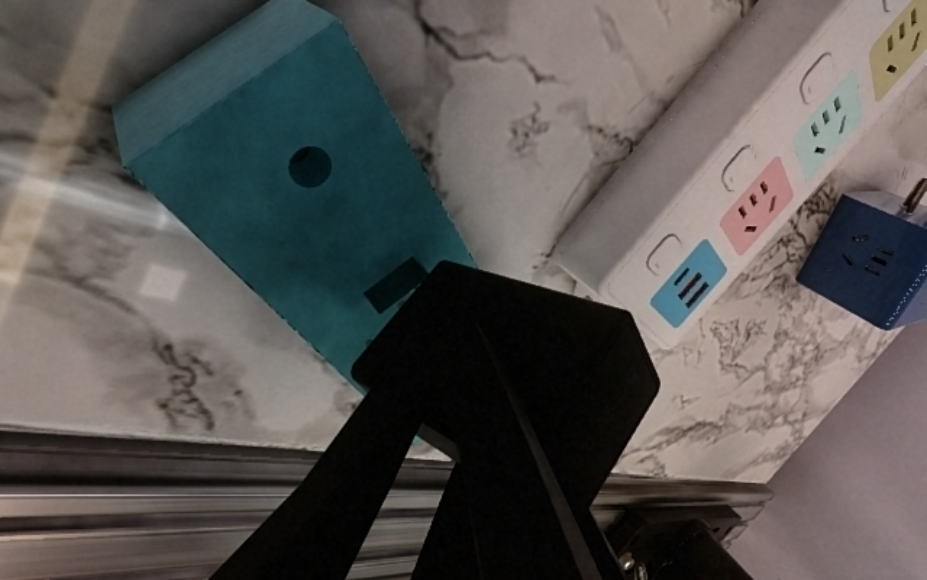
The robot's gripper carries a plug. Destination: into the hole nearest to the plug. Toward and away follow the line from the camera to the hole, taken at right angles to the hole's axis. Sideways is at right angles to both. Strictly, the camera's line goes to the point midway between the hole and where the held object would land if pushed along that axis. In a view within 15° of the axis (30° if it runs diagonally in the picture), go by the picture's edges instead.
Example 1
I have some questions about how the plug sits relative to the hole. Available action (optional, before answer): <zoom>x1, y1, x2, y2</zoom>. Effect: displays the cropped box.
<zoom>230, 210, 440, 420</zoom>
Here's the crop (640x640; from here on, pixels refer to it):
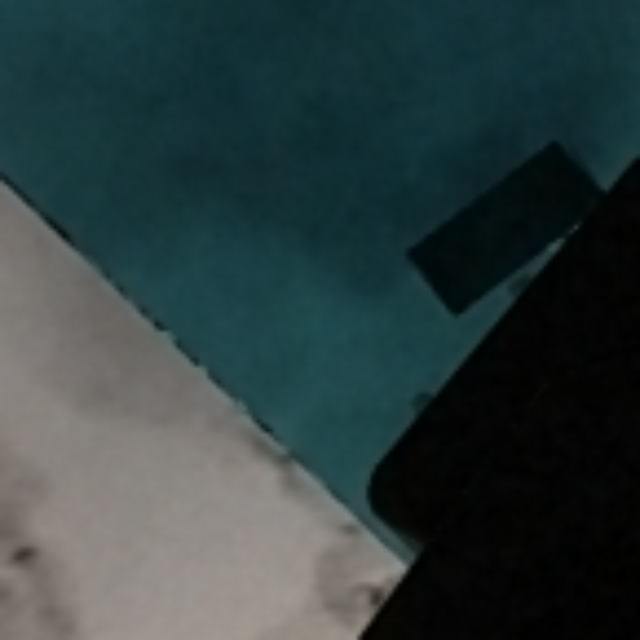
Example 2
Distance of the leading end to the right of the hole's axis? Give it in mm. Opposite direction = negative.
-8.8
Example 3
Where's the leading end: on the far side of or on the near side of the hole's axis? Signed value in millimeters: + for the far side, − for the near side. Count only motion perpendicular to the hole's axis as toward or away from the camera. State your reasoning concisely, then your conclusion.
Leading end at (474, 352), hole at (509, 226)
Gap along the axis ≈ 8.3 mm
Pushed straight in, it lands at (435, 299)
Its miss has a component of 14.3 px to the far side
Scale that way ≈ 8.71 px/mm
Offset = 14.3 / 8.71 = 1.6 mm
So: +1.6
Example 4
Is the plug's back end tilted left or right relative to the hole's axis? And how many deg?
Right, 18°
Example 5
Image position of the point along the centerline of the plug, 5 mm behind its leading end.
(509, 368)
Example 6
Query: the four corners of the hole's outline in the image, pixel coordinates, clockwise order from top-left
(402, 254), (564, 132), (609, 200), (454, 318)
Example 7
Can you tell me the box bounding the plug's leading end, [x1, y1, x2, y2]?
[400, 269, 543, 436]
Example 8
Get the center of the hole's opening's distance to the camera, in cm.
15.1 cm
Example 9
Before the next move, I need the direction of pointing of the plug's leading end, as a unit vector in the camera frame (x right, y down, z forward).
[-0.67, -0.22, 0.71]
